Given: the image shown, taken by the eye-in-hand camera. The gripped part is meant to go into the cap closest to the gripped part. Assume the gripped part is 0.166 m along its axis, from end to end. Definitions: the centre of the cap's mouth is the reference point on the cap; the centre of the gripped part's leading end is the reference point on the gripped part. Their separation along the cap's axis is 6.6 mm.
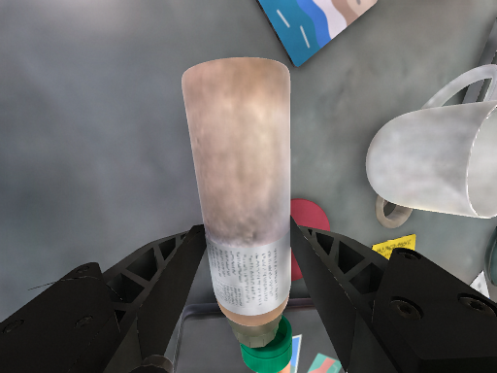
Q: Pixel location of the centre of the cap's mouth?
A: (264, 327)

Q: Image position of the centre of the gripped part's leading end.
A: (255, 322)

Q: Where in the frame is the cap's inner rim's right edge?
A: (287, 325)

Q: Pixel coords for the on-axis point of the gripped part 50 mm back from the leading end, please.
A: (250, 267)

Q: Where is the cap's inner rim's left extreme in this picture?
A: (242, 329)

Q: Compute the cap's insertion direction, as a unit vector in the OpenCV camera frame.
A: [0.08, 1.00, 0.04]

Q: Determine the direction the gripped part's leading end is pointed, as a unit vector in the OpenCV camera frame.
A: [0.07, 0.95, 0.29]

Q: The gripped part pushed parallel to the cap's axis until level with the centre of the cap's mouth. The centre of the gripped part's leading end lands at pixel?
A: (255, 330)

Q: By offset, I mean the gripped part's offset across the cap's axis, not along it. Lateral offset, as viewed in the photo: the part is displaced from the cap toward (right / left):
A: Left

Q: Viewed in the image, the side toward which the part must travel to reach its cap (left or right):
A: Right

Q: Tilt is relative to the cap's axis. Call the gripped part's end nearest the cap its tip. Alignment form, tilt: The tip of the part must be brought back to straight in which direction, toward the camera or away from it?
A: The tip must be brought back 14° toward the camera.

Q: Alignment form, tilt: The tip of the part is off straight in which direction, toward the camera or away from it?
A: The tip is off straight by 14° away from the camera.

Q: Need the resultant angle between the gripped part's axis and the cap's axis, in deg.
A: 14 degrees
